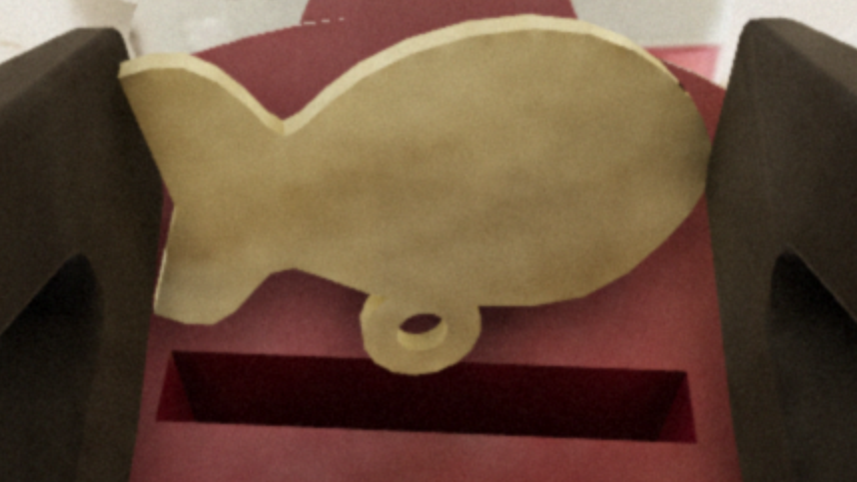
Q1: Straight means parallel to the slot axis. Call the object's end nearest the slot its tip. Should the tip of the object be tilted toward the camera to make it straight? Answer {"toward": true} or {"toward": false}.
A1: {"toward": false}
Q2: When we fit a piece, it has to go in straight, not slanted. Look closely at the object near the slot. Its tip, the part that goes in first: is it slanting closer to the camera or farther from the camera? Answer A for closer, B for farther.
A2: A
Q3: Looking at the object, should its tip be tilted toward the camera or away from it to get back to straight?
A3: away
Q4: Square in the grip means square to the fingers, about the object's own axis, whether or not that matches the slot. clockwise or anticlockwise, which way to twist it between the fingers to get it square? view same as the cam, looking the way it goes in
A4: clockwise
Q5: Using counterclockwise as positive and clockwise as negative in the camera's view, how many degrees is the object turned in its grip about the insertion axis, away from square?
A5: +10°
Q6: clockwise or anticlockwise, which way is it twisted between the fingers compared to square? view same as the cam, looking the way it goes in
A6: anticlockwise
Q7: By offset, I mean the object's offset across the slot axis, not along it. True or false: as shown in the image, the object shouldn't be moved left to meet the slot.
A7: True
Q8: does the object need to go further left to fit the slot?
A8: no
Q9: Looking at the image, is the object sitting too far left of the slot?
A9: Yes
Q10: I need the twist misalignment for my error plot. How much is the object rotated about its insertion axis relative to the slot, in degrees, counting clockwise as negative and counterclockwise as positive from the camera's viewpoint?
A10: 11°
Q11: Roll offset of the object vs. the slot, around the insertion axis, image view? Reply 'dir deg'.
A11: ccw 11
